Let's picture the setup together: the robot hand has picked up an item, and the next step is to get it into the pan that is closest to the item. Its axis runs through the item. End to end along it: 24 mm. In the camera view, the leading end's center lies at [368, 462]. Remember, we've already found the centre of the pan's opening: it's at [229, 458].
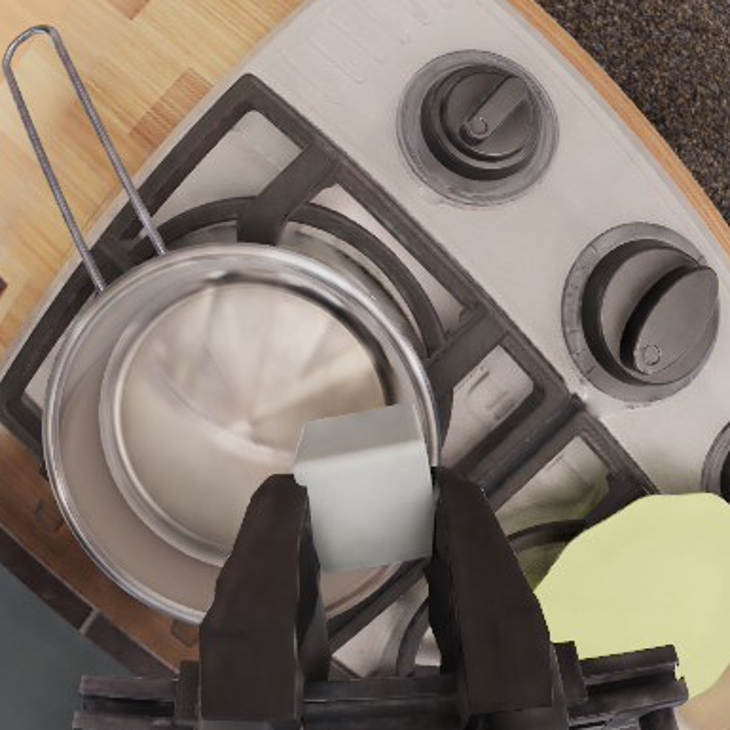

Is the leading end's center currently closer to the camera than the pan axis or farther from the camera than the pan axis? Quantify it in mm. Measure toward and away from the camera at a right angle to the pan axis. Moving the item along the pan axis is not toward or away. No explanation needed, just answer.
closer, 11 mm

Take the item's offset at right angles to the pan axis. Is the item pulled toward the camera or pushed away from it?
pulled

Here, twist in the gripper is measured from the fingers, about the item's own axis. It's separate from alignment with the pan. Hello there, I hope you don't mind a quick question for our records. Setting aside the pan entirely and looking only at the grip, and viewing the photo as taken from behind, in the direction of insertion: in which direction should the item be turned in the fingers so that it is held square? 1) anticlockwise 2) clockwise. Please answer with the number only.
2

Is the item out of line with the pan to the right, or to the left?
right

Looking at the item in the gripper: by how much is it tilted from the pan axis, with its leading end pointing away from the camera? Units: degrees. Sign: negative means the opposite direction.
-1
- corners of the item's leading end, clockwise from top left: [302, 421], [413, 399], [431, 500], [326, 520]
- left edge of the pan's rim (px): [55, 403]
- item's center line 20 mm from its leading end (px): [371, 500]
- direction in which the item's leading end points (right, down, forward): [-0.02, -0.32, 0.95]
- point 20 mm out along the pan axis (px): [209, 491]
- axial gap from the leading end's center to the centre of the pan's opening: 6 mm
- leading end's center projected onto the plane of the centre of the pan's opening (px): [368, 453]
